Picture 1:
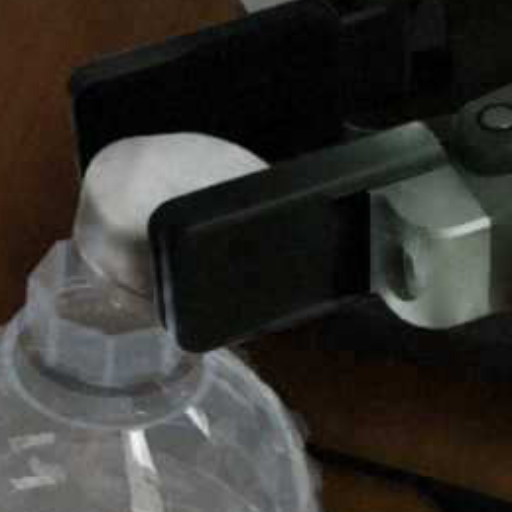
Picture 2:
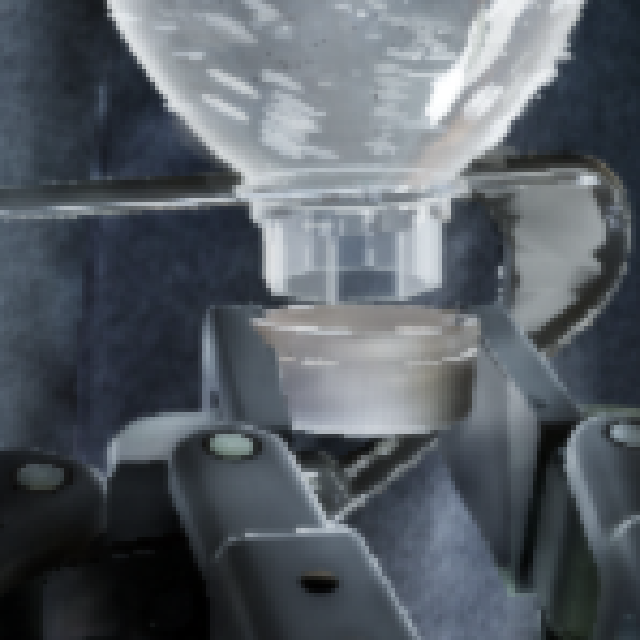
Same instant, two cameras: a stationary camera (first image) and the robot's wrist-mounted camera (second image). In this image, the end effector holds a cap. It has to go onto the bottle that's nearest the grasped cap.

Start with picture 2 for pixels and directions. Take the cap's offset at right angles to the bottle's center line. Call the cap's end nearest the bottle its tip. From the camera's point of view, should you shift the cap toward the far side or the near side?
The far side

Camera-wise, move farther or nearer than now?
Farther

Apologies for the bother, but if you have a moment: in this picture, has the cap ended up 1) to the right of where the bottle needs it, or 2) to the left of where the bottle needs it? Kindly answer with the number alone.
1

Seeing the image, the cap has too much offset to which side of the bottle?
The right

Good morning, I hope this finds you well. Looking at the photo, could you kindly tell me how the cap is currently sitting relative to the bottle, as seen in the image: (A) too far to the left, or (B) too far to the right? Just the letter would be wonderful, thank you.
B

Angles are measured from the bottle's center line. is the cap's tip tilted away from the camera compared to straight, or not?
yes
